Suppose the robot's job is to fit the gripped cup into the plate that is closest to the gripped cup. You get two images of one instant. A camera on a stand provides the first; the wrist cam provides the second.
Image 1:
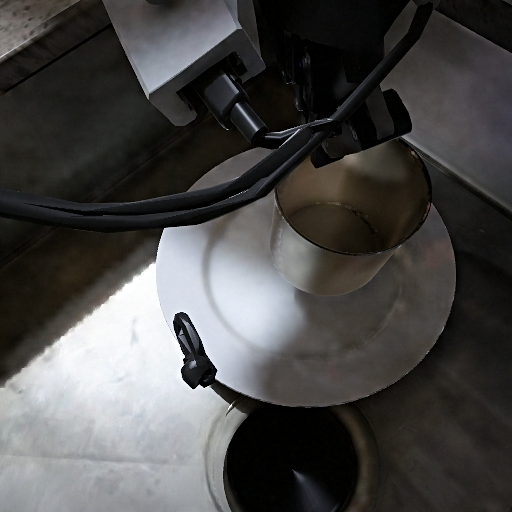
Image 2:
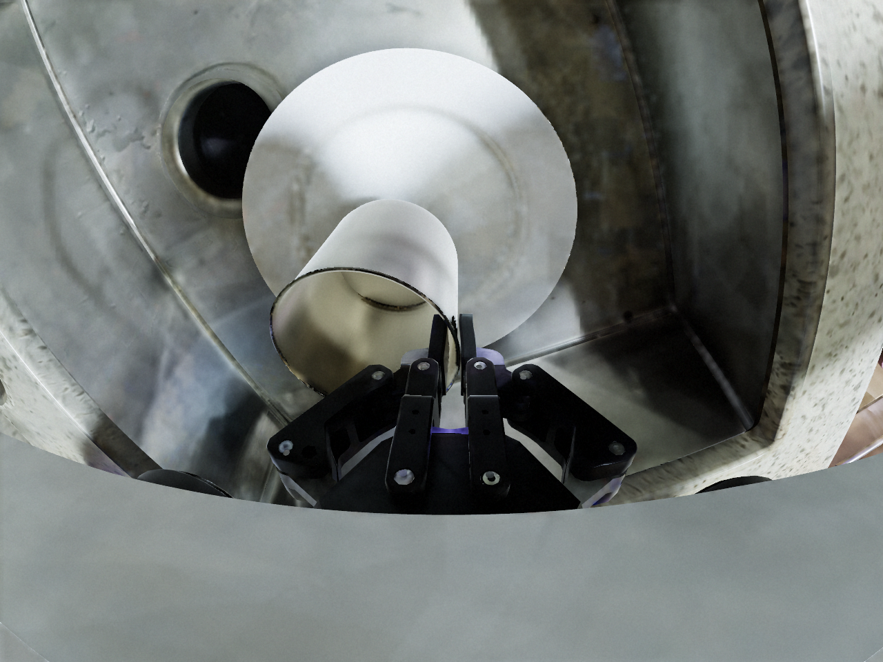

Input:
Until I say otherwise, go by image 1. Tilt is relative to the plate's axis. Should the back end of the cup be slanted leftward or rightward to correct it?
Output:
It should be slanted leftward.
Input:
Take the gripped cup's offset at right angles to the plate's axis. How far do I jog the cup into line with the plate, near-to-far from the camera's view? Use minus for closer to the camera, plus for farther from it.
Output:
-3 mm
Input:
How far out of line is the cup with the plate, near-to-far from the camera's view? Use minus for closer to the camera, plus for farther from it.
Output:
+3 mm
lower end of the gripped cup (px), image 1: (325, 248)
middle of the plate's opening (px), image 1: (306, 258)
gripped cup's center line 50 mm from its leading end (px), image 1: (338, 210)
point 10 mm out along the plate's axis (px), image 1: (306, 252)
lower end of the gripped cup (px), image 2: (394, 256)
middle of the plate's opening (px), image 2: (401, 229)
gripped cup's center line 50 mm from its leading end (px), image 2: (381, 307)
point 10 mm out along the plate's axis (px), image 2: (399, 235)
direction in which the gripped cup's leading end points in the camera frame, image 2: [0.05, -0.68, 0.73]
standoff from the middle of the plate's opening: 13 mm
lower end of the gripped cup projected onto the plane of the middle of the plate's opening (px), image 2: (396, 248)
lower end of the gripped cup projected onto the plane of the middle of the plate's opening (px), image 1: (324, 256)
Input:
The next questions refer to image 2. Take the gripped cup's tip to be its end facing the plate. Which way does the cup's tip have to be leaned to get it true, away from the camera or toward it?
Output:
Away
